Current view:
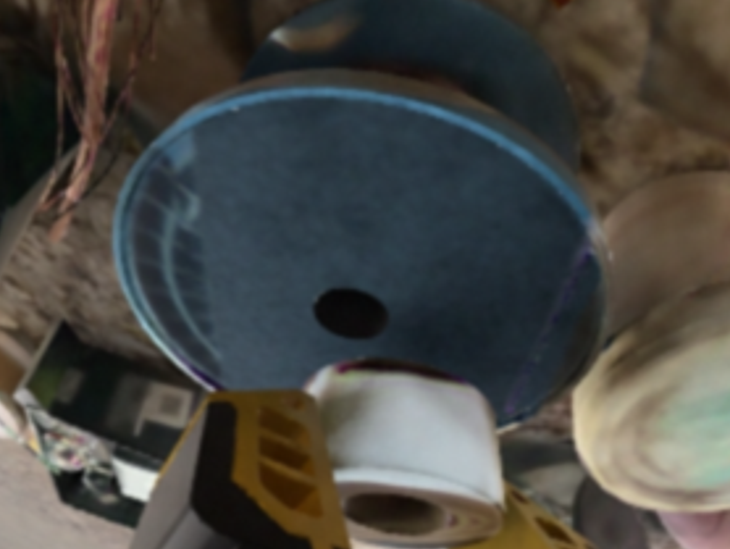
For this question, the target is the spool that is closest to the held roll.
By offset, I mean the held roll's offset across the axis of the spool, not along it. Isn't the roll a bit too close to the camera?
No
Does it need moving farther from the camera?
No.
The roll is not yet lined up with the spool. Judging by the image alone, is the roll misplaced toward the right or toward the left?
Toward the right
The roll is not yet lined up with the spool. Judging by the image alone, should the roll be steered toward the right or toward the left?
Toward the left
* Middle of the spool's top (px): (352, 316)
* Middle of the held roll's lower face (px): (397, 415)
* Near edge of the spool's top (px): (384, 94)
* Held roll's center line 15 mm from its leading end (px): (389, 465)
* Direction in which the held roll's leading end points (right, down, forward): [0.11, -0.73, 0.68]
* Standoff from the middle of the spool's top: 14.6 mm
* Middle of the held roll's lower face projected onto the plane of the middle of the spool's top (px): (403, 372)
